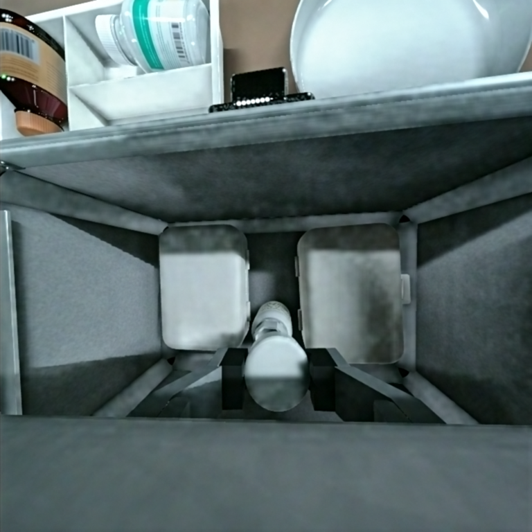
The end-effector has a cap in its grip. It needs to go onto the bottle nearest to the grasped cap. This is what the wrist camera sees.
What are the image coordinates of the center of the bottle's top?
(269, 342)
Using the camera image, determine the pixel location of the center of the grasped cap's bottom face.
(275, 361)
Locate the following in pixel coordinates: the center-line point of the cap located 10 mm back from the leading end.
(277, 368)
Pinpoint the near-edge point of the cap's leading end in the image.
(278, 331)
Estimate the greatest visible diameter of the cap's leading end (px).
63
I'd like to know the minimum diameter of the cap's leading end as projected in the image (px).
56
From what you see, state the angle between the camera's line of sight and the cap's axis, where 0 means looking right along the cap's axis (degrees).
17
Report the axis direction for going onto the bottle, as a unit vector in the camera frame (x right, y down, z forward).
[0.11, -0.03, 0.99]
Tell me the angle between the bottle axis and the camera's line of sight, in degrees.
28
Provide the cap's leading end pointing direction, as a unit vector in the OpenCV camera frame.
[0.01, 0.24, 0.97]
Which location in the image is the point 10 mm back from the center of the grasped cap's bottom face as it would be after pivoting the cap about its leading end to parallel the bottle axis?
(274, 375)
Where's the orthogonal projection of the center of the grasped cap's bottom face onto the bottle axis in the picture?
(265, 368)
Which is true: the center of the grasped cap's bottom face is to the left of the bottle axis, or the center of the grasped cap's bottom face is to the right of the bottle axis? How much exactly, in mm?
5.0 mm right
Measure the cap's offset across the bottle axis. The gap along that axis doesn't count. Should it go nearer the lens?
No
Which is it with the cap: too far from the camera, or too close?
Too close to the camera, 4.6 mm.
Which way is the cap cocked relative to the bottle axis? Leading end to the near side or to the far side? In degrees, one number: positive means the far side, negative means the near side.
16
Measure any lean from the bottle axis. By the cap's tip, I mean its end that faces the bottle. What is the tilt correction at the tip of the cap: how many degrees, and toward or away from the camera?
16° toward the camera
